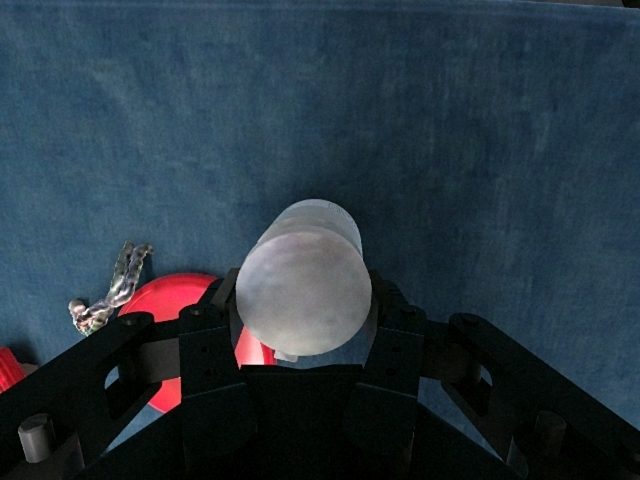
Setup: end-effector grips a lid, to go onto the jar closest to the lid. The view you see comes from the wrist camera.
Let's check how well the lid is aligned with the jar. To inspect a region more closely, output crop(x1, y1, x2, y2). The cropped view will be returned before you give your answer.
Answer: crop(230, 160, 440, 370)
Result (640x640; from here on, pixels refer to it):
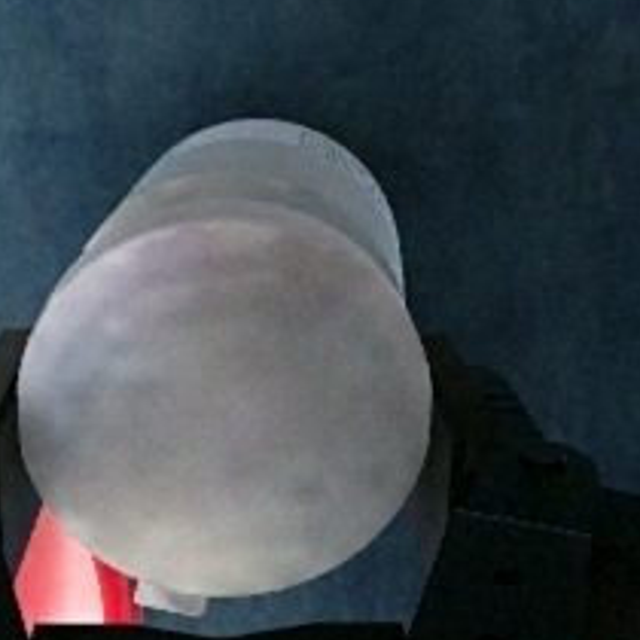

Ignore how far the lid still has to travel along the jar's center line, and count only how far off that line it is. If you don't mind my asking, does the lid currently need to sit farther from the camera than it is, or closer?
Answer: closer

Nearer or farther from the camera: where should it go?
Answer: nearer

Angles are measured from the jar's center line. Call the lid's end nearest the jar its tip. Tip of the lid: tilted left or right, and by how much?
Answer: Left by 6°

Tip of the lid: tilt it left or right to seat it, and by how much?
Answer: Right by 6°
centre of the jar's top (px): [233, 341]
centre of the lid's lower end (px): [226, 385]
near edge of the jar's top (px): [282, 177]
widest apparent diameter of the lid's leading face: 390 px
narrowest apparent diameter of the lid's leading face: 356 px
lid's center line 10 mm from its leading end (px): [225, 419]
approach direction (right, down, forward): [0.08, -0.28, 0.96]
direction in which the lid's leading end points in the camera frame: [-0.03, -0.29, 0.96]
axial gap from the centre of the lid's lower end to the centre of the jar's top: 6.7 mm
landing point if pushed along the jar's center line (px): [232, 366]
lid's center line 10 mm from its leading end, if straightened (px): [216, 418]
